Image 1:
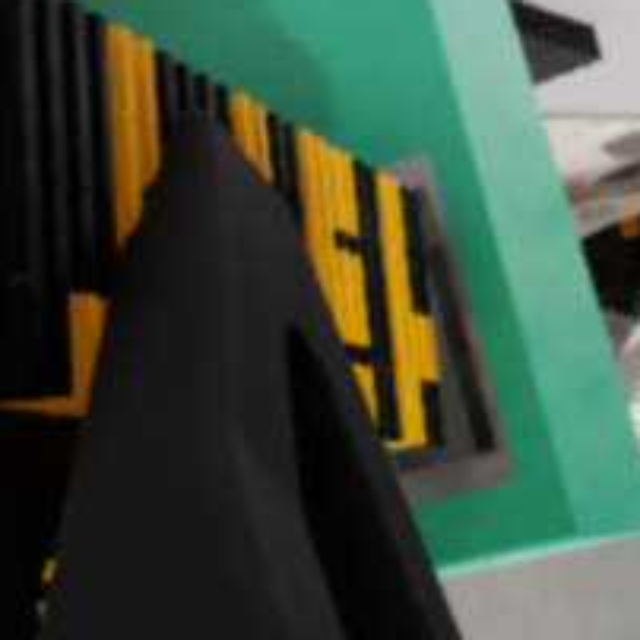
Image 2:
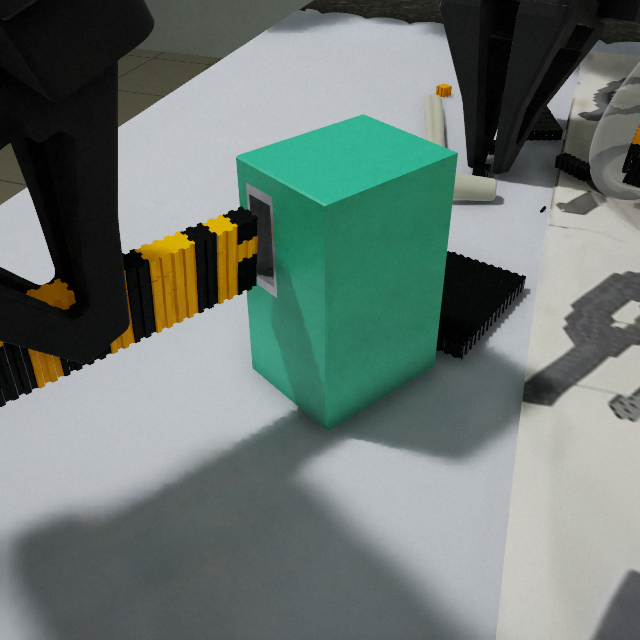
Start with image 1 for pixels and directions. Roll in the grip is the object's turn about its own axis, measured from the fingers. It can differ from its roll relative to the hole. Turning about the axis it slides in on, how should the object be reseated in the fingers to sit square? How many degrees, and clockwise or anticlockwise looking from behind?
8 degrees anticlockwise
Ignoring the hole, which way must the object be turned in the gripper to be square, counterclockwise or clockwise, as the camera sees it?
It must be turned counterclockwise in the gripper.
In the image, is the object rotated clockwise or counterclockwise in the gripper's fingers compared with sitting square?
clockwise
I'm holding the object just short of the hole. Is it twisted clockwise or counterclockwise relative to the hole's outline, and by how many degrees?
Clockwise, 9 degrees.
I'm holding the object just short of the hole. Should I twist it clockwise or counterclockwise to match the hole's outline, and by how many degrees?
Counterclockwise, 9 degrees.
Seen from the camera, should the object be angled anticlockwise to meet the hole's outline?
Yes
